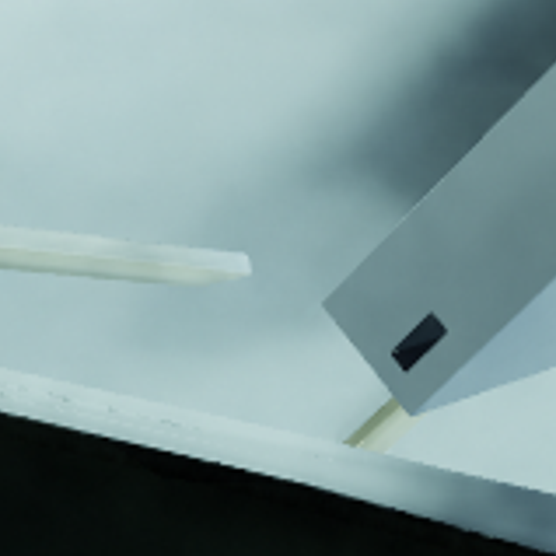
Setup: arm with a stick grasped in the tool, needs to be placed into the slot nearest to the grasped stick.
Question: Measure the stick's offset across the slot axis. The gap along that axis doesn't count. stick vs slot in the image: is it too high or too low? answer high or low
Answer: high
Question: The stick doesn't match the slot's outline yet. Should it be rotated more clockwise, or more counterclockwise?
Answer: It should be rotated more counterclockwise.
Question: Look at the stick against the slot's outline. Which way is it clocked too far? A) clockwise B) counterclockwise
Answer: A
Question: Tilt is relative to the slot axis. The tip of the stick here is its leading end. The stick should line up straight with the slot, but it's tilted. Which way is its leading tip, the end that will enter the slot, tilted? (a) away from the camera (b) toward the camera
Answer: a
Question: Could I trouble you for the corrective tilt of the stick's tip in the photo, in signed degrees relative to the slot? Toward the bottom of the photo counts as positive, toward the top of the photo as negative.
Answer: -8°
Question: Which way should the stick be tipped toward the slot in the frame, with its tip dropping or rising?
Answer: rising
